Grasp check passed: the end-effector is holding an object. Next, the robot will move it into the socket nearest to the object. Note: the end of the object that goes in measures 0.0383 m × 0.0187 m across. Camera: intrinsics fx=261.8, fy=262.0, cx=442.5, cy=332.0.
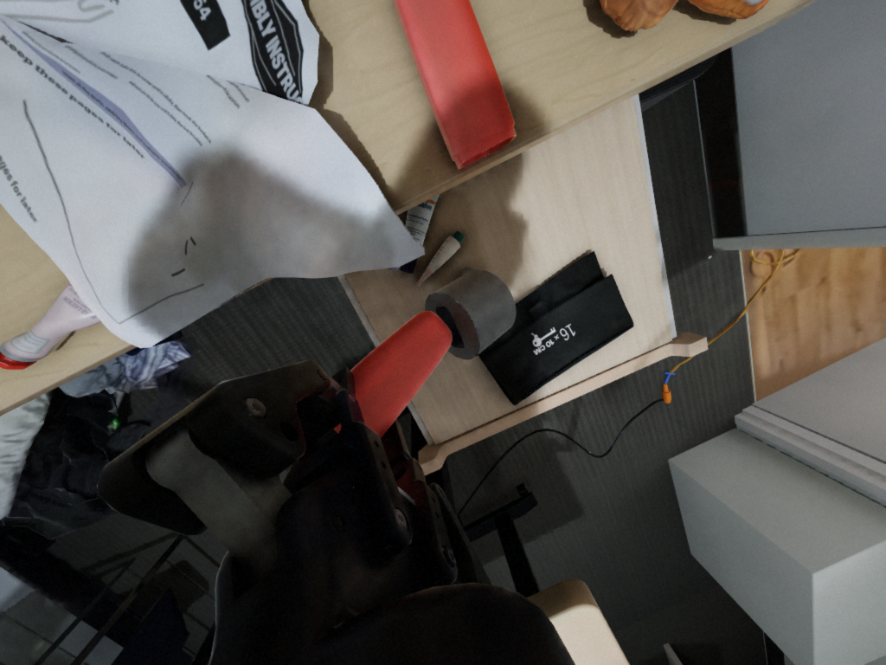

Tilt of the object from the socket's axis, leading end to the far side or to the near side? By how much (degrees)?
Far side, 1°
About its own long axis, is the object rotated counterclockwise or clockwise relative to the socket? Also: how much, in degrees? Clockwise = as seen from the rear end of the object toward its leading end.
Counterclockwise, 14°
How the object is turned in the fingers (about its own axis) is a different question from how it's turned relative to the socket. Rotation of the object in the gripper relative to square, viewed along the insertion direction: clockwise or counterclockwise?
Counterclockwise
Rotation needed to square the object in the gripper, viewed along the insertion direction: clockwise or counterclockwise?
Clockwise
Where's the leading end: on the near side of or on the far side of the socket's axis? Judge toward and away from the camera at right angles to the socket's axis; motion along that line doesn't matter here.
Near side
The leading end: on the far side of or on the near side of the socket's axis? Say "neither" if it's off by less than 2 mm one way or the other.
Near side
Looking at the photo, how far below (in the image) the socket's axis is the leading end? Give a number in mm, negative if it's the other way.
-8.4
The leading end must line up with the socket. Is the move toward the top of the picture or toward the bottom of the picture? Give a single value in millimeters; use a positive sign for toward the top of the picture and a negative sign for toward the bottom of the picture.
-8.4
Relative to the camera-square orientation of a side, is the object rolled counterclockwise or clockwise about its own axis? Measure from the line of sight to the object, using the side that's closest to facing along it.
Clockwise
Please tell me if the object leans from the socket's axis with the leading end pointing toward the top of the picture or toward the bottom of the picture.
Up
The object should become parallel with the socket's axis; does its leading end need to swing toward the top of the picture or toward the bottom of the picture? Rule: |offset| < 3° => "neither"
Down
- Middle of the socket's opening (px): (449,327)
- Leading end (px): (440,321)
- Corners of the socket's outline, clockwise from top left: (433,307), (447,305), (466,348), (451,347)
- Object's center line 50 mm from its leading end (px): (399,366)
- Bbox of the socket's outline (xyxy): [433, 305, 466, 348]
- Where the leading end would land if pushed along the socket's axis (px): (447,317)
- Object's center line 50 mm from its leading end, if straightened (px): (389,355)
